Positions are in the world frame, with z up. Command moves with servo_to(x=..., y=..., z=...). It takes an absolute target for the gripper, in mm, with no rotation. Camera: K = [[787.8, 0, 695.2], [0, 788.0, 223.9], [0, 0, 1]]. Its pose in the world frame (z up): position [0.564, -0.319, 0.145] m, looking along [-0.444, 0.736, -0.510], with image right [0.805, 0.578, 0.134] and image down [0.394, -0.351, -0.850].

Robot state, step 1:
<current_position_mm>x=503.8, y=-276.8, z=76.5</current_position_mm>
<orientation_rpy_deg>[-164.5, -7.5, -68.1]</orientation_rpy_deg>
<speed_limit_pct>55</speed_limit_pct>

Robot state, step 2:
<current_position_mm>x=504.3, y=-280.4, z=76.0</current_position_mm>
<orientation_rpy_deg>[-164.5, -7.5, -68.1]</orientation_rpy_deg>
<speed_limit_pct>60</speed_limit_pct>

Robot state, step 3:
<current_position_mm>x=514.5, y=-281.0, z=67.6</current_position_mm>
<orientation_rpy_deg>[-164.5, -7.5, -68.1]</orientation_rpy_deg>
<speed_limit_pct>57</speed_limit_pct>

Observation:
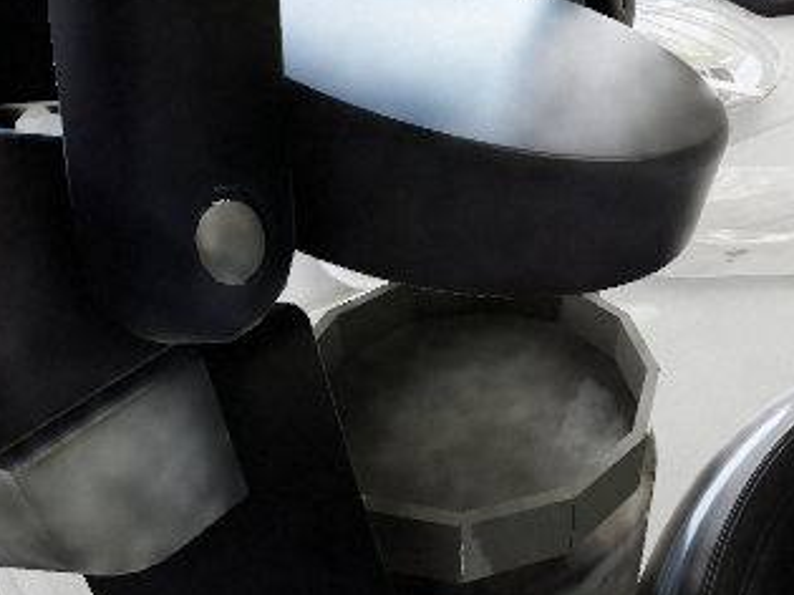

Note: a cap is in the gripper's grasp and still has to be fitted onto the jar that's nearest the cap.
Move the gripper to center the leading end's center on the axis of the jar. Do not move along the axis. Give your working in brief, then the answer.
Now at x=514.5, y=-281.0, z=67.6
Move by x=2.3, y=-0.4, z=0.0
x: 514.5 + 2.3 = 516.8
y: -281.0 - 0.4 = -281.4
z: 67.6 + 0.0 = 67.6
So: servo_to(x=516.8, y=-281.4, z=67.6)

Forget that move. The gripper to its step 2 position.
servo_to(x=504.3, y=-280.4, z=76.0)

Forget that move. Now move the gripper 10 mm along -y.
servo_to(x=514.5, y=-291.0, z=67.6)
